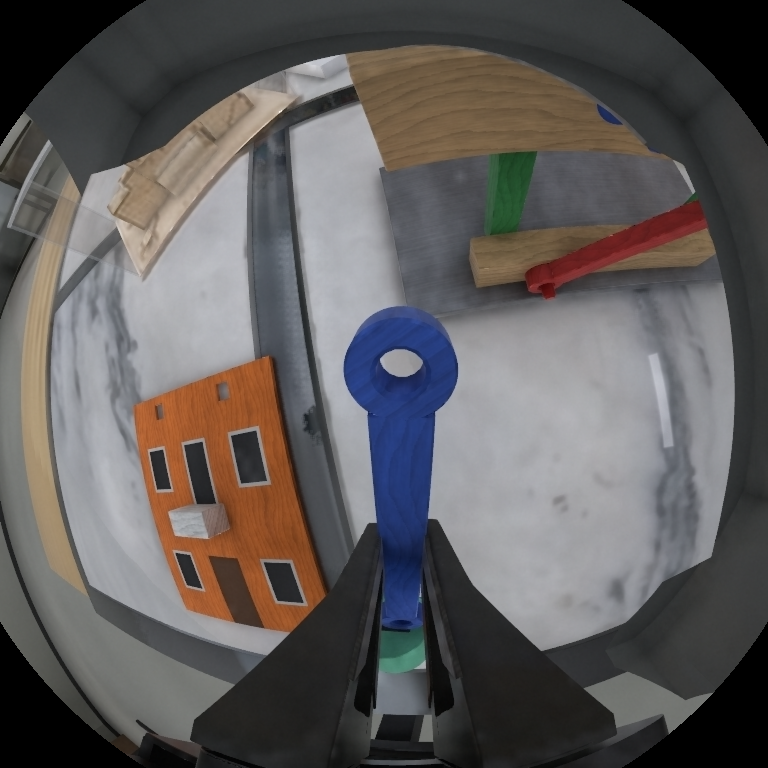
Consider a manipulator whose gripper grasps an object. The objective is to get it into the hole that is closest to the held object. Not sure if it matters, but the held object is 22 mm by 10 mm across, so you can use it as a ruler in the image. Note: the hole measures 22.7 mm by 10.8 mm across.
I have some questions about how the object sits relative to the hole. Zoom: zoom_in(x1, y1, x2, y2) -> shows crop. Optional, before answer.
zoom_in(340, 540, 460, 660)
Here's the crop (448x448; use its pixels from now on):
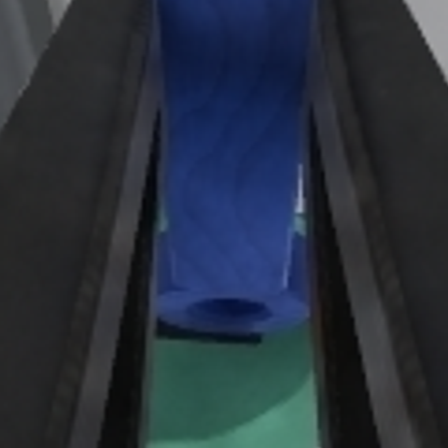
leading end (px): (230, 303)
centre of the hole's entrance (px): (177, 303)
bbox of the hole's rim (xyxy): [93, 265, 260, 341]
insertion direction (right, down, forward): [0.16, 0.91, 0.39]
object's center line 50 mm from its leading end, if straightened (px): (175, 135)
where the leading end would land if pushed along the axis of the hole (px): (233, 311)
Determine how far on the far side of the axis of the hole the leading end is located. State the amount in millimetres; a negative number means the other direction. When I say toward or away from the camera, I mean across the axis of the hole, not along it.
-4.2
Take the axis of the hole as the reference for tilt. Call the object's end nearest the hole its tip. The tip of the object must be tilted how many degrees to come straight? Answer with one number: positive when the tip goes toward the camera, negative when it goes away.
+6°
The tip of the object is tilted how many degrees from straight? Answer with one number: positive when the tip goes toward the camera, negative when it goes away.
-6°
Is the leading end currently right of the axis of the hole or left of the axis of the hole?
right
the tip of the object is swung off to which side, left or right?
left
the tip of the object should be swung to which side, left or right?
right
